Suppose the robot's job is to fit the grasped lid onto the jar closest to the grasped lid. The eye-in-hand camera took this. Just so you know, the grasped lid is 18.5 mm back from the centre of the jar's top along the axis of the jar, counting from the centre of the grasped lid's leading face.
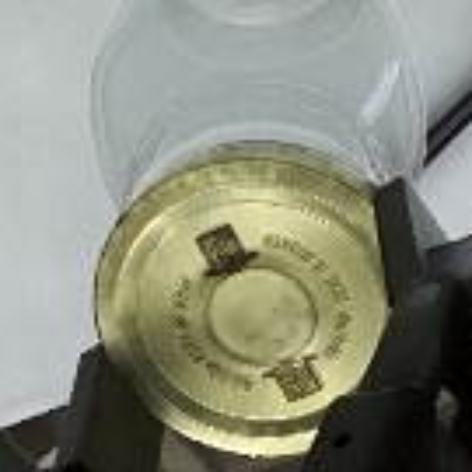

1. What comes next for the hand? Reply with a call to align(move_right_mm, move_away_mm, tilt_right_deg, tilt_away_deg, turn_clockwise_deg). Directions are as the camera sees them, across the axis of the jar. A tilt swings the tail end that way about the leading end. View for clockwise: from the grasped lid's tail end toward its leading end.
align(-0.6, -0.1, 7, 15, 0)
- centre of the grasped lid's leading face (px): (264, 294)
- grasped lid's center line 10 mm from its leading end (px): (258, 316)
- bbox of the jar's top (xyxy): [123, 120, 398, 336]
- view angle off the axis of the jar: 38.2 deg
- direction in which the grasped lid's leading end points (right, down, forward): [0.15, -0.22, 0.96]
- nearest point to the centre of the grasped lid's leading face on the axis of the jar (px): (261, 293)
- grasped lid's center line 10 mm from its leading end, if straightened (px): (264, 328)
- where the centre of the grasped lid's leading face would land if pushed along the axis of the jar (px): (263, 237)
